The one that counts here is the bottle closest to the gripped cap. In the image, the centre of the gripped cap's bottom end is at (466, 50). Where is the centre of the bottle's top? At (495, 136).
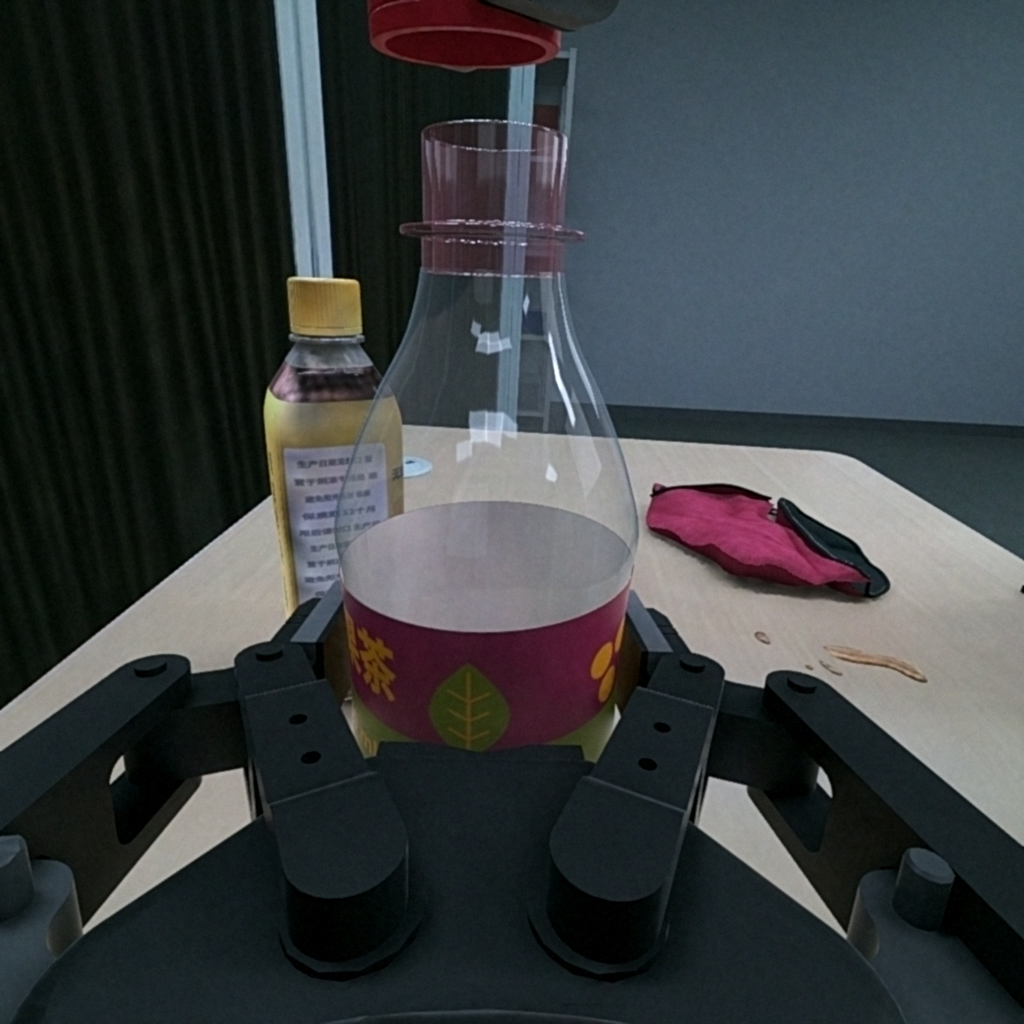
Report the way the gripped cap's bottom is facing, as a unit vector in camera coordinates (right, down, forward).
[-0.03, 0.88, 0.48]
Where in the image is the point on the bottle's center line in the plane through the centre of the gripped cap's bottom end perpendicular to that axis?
(498, 58)
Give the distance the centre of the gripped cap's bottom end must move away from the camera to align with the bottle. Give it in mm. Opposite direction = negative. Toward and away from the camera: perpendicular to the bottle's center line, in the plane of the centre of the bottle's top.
2.4
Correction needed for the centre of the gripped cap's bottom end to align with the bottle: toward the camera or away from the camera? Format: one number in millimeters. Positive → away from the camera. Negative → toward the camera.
2.4
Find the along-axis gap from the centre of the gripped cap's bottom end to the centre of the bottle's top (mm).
10.8 mm
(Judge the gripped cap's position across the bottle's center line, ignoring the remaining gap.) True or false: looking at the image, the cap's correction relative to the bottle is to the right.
True
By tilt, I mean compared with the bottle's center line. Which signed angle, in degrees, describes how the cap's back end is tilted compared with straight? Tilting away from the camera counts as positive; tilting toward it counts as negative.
-6.0°
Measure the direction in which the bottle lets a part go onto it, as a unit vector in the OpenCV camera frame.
[-0.05, 0.92, 0.38]
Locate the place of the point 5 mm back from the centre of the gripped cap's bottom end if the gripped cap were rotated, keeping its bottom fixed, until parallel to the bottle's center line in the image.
(466, 10)
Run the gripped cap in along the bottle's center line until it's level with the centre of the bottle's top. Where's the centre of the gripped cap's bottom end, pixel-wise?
(465, 131)
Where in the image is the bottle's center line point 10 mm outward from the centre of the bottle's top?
(497, 64)
